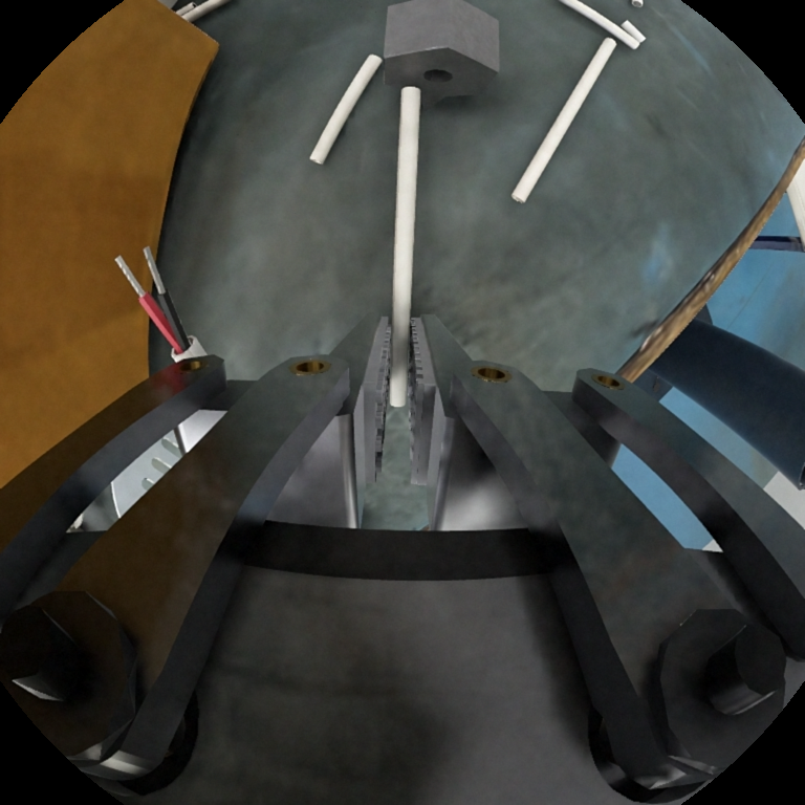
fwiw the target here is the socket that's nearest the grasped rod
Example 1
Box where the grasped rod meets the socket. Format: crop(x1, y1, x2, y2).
crop(360, 40, 480, 160)
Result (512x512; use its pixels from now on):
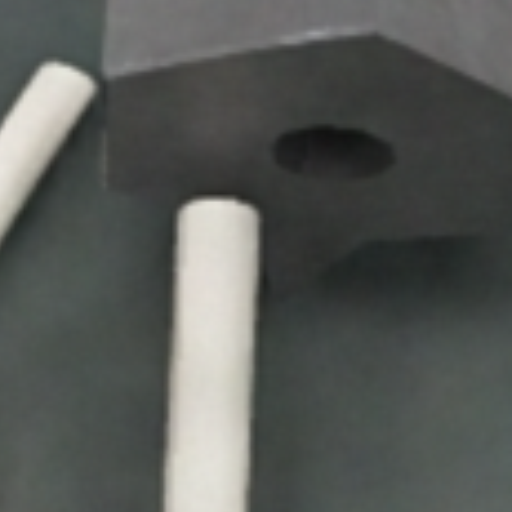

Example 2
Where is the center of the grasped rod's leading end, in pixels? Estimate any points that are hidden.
[219, 215]

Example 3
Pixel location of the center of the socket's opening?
[332, 154]

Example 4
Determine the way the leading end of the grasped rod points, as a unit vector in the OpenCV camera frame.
[0.04, -0.88, -0.47]

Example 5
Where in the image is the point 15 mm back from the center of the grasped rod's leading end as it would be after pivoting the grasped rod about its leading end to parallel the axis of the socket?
[208, 398]

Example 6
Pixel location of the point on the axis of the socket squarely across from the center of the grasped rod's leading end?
[330, 201]

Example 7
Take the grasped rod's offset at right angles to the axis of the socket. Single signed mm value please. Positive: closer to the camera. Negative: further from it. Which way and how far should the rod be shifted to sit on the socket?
3.3
